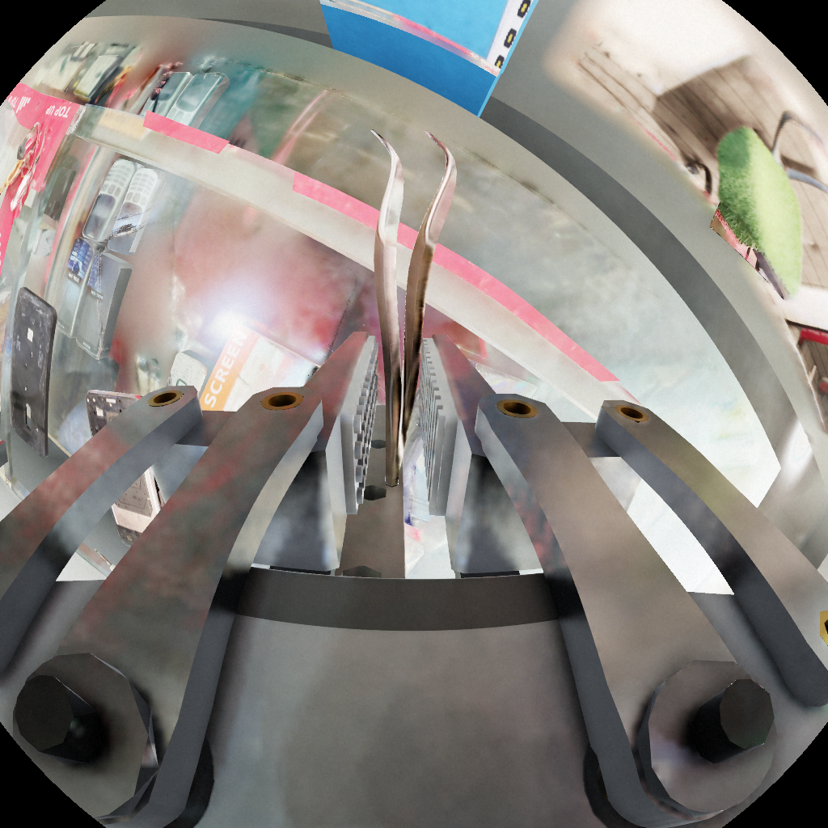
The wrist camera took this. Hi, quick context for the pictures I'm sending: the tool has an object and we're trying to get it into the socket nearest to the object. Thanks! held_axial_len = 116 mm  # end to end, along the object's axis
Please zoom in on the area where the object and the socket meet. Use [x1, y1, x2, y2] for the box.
[330, 400, 460, 530]
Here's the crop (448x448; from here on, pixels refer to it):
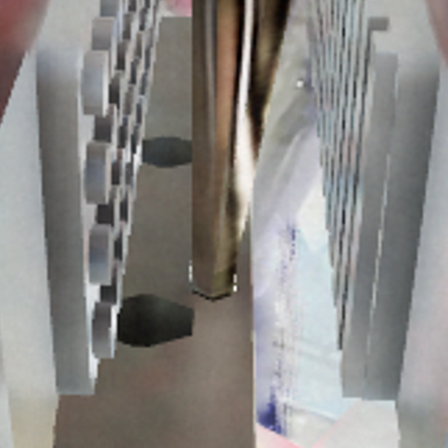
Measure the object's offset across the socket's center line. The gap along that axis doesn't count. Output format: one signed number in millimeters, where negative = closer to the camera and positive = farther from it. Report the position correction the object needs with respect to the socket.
-5
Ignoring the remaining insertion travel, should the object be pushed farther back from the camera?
No.
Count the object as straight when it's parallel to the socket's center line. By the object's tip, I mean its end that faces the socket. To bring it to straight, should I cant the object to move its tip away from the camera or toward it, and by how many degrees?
Tip toward the camera, 10°
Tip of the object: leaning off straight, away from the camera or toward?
Away
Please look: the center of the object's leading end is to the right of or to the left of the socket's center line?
Right
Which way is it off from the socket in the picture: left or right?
Right
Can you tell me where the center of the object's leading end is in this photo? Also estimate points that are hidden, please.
x=212, y=286
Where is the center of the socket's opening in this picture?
x=143, y=319
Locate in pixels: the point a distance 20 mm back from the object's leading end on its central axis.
x=222, y=130
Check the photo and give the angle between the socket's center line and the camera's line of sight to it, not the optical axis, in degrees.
58
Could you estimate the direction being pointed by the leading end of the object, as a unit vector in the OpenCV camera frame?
[-0.09, 0.87, 0.49]
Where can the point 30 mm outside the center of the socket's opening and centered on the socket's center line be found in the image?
x=147, y=44
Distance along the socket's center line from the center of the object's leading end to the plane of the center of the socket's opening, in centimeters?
0.1 cm
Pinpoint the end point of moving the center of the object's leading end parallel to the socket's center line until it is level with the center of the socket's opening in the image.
x=211, y=296
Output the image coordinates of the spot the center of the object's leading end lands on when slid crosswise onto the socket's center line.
x=143, y=309
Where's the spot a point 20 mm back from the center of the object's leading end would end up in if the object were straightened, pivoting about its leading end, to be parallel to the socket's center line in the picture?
x=218, y=112
